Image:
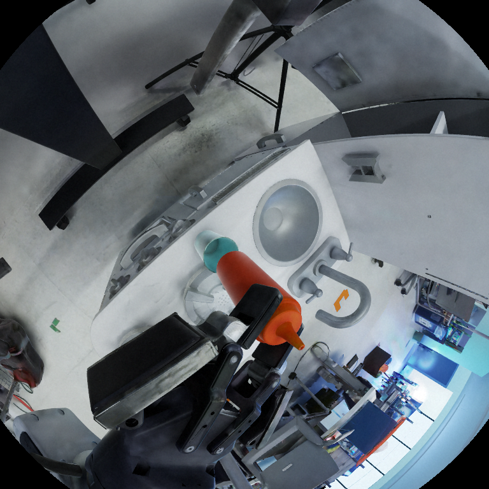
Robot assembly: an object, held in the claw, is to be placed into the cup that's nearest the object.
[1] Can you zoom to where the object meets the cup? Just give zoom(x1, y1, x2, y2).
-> zoom(170, 200, 370, 400)
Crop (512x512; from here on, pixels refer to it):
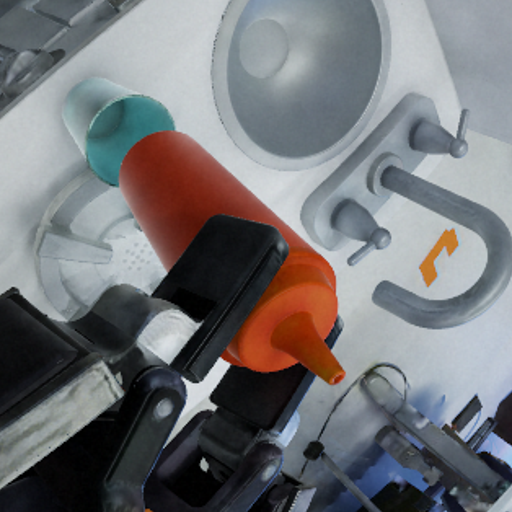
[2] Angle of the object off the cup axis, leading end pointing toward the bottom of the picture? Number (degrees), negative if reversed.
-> -3
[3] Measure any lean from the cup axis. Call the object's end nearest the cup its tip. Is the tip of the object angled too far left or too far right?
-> Too far right
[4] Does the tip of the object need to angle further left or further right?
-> Further left
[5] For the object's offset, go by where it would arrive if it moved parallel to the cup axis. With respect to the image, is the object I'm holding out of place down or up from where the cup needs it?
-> up
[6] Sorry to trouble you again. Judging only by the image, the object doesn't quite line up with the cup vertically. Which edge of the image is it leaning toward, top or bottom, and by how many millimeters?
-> Top, 9 mm
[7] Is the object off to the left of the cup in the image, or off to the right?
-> It's off to the left.
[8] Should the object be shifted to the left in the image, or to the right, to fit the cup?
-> It should be shifted to the right.
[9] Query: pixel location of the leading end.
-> (162,173)
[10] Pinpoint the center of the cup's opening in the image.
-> (132,142)
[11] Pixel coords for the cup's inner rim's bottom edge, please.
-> (133,186)
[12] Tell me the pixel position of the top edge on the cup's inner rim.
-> (130,97)
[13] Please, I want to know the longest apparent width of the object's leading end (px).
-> 92 px
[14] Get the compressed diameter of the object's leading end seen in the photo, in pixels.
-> 79 px
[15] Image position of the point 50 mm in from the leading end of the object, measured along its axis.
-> (218,242)
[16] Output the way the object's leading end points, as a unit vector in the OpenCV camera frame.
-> [-0.37, -0.31, 0.88]
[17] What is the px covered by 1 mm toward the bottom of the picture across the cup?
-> 2.0
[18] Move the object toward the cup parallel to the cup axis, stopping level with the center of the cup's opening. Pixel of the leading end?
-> (112,128)
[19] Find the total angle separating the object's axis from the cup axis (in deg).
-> 5 deg
